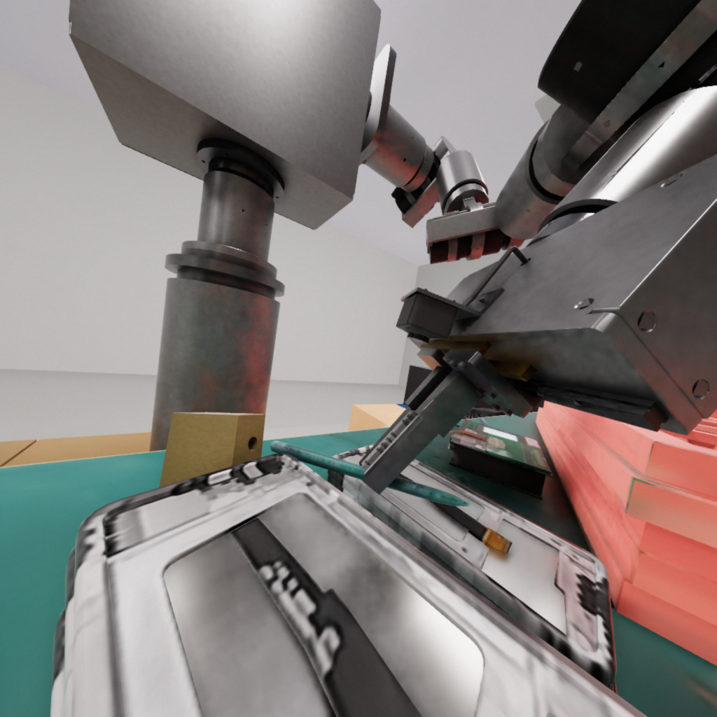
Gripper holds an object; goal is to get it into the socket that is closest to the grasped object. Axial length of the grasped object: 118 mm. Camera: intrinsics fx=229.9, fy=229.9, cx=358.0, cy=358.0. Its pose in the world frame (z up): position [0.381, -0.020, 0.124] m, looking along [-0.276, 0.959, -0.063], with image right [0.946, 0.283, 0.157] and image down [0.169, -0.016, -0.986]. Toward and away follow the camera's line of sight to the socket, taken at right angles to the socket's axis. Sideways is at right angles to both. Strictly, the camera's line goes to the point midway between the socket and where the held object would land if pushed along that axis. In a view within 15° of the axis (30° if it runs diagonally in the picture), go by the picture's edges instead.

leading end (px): (271, 445)
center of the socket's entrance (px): (253, 444)
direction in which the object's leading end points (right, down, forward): [-0.96, -0.21, 0.17]
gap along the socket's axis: 10.2 mm
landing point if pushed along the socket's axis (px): (258, 444)
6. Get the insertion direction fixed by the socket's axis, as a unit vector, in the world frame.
[-0.98, 0.00, -0.21]
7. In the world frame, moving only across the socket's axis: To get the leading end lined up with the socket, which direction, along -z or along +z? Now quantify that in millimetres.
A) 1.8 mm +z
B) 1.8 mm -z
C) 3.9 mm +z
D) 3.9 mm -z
A
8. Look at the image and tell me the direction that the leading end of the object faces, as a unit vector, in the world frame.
[-0.99, -0.10, 0.04]
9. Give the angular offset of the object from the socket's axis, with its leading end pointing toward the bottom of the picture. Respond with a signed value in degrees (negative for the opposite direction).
-11
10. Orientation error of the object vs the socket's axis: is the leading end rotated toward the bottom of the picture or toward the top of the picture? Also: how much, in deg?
11° up
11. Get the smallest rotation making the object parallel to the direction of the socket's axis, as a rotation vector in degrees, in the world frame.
[1, -15, -6]
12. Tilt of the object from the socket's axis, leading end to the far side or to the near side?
near side
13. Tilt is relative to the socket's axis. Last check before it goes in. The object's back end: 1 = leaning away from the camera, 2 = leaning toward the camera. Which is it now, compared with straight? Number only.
1
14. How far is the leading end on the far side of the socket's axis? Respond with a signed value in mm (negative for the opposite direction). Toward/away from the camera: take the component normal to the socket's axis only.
4.8
